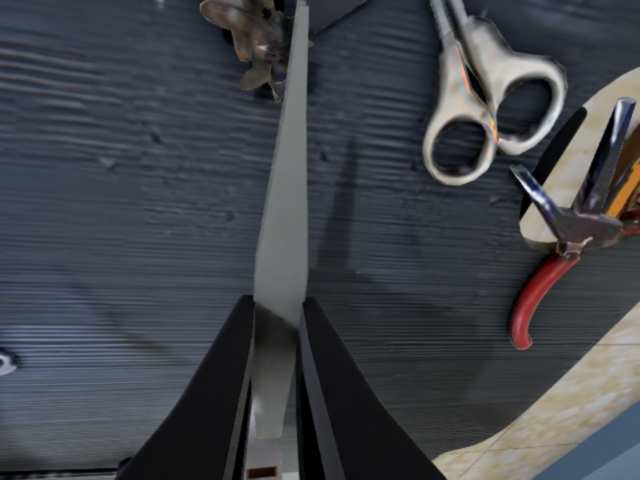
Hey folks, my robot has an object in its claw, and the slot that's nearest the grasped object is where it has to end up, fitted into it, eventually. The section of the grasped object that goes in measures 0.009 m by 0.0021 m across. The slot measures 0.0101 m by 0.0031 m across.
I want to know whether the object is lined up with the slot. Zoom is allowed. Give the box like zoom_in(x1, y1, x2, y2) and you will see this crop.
zoom_in(200, 360, 320, 480)
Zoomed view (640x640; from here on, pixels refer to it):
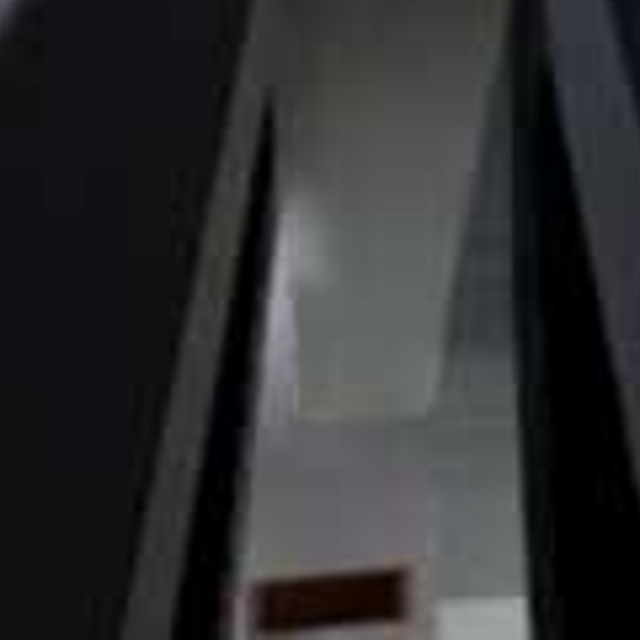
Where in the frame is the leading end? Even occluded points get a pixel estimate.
(361, 402)
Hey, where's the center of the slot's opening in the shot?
(330, 601)
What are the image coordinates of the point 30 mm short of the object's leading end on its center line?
(382, 126)
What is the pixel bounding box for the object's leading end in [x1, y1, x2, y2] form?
[293, 383, 428, 423]
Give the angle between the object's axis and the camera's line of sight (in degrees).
24°
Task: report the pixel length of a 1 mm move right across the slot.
13.9
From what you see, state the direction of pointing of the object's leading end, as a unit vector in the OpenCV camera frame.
[-0.12, 0.78, 0.61]
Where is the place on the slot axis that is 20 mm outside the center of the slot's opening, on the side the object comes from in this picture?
(342, 480)
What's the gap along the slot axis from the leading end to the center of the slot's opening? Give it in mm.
39.3 mm
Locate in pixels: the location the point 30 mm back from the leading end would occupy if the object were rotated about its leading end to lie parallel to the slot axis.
(391, 123)
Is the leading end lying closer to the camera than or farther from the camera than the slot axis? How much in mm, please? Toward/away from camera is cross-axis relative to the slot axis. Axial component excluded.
closer, 3.6 mm
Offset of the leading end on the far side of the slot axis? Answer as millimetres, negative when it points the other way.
-3.6
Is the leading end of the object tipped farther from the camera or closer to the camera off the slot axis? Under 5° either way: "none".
none
